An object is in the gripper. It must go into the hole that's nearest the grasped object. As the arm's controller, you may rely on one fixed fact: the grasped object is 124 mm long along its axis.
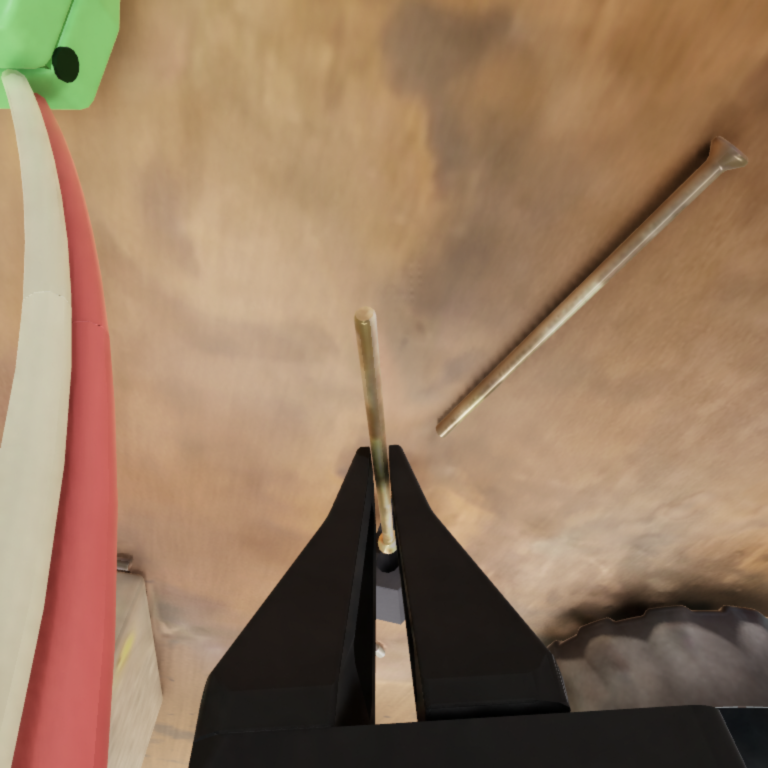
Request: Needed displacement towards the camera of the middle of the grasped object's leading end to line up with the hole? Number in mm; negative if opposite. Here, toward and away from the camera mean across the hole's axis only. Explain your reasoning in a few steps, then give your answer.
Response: Leading end at [388, 542], hole at [388, 560]
Gap along the axis ≈ 6.4 mm
Pushed straight in, it lands at [389, 551]
Its miss has a component of 8.5 px further from the camera
Scale that way ≈ 2.4 px/mm
Offset = 8.5 / 2.4 = 3.5 mm
So: 3.5
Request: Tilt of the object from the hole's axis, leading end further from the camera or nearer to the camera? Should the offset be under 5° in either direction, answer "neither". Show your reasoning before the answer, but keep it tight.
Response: If it were straight, the object would be seen about 31° from end-on
It's seen about 18° from end-on
Its rear end leans 31 - 18 = 13° nearer to the camera, so its leading end points further from the camera
So: Further
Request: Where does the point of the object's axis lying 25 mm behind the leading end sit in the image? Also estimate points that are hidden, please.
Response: [386, 518]
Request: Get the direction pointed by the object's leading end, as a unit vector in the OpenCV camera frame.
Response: [0.04, 0.58, 0.81]
